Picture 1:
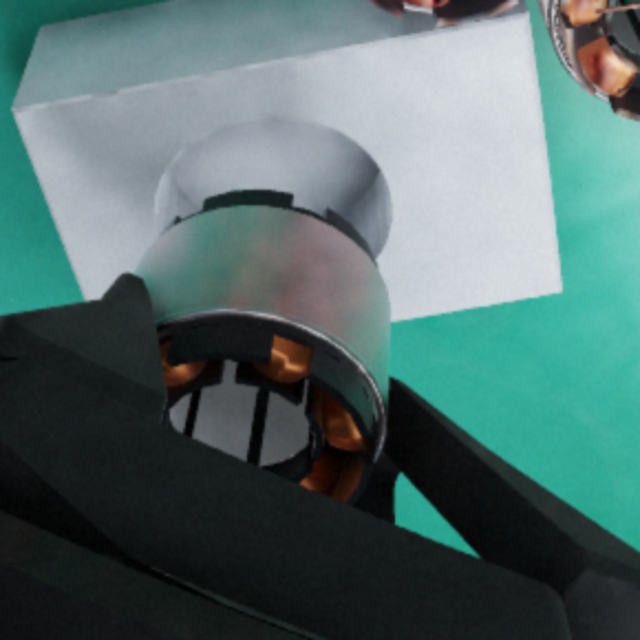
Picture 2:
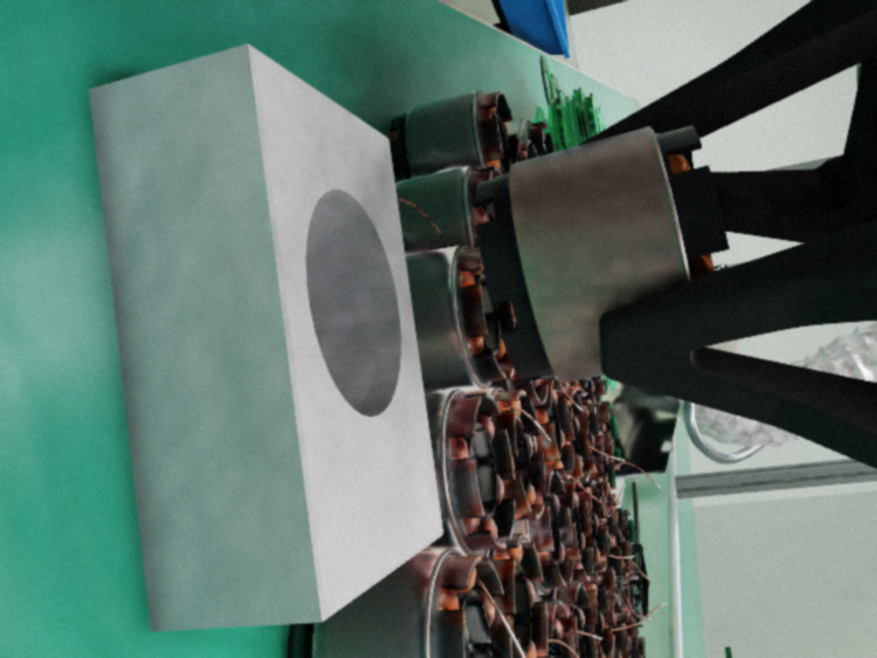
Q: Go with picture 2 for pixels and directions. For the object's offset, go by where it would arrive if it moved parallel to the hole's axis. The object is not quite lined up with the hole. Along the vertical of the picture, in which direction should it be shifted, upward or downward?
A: Upward
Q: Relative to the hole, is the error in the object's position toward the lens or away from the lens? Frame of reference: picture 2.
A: Away from the lens
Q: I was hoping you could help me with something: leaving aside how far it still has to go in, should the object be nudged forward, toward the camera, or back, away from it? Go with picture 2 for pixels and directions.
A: forward
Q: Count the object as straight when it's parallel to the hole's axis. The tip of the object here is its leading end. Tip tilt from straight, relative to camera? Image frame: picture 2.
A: 3° toward the camera.
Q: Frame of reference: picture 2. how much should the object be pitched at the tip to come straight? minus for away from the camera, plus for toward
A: -3°
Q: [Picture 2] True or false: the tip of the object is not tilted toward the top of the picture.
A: True
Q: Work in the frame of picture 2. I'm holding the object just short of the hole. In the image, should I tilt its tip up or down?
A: Up
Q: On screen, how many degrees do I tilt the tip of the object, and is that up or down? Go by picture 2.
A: 3°, up
